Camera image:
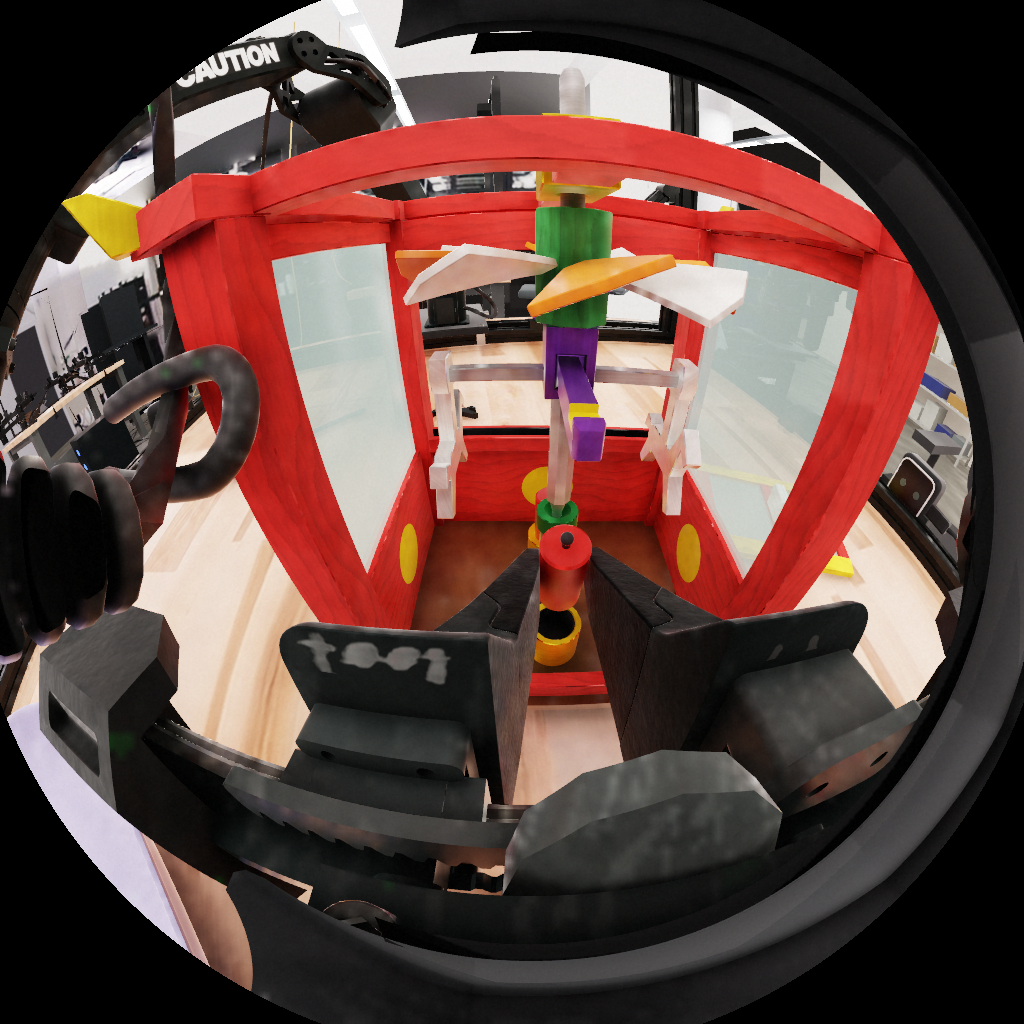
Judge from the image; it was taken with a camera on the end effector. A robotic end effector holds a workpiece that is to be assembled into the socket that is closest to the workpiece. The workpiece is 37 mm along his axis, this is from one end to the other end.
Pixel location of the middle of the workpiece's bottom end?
[558, 592]

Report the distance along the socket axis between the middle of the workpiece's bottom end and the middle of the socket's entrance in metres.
0.019 m

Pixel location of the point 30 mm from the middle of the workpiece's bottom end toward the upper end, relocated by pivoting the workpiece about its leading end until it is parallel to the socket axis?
[565, 527]

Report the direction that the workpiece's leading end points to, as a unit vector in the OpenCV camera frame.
[0.04, 0.57, 0.82]

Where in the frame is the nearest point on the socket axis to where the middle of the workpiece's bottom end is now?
[558, 592]

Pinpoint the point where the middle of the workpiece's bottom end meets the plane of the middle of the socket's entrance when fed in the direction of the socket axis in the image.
[554, 622]

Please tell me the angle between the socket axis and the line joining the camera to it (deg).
33 deg

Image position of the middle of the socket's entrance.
[554, 621]

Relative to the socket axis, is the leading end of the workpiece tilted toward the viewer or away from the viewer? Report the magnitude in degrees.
Away, 14 deg

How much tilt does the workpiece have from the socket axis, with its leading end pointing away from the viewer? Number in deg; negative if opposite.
+14

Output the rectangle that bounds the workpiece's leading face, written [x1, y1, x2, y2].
[537, 573, 578, 611]

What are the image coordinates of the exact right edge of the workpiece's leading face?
[579, 594]

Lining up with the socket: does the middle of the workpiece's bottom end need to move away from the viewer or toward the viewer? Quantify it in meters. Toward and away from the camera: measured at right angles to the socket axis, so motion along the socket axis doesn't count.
0.000 m

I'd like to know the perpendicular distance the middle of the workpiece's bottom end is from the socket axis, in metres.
0.000 m
